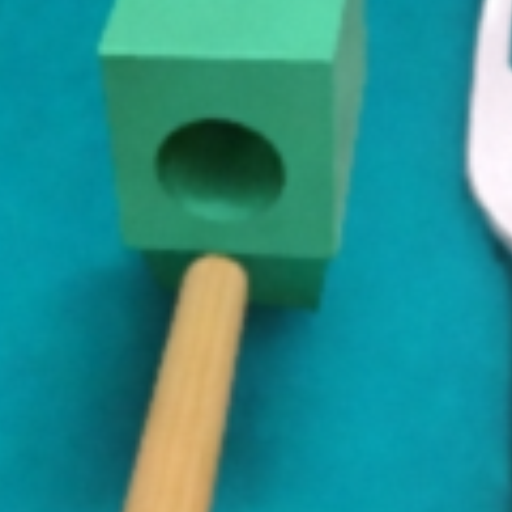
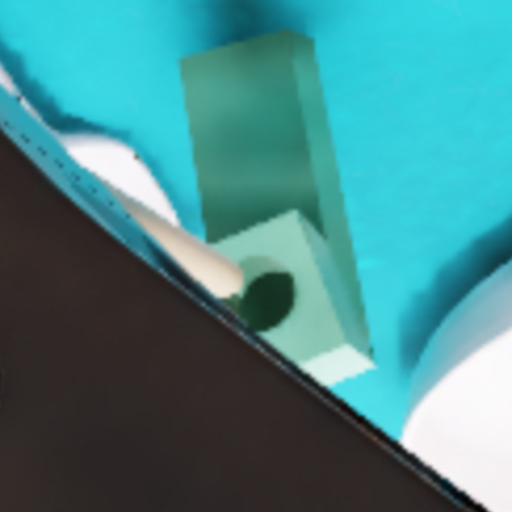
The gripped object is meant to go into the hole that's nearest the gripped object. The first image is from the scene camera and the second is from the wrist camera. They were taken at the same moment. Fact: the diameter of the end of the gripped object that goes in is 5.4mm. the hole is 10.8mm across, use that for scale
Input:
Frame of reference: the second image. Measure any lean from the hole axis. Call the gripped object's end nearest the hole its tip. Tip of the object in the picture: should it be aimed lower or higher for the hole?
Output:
lower
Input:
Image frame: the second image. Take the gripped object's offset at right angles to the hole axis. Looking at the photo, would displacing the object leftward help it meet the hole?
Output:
No
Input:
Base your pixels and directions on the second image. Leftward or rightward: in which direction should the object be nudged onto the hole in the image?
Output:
Rightward
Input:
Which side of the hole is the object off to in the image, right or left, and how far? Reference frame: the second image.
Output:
Left, 1.9 mm
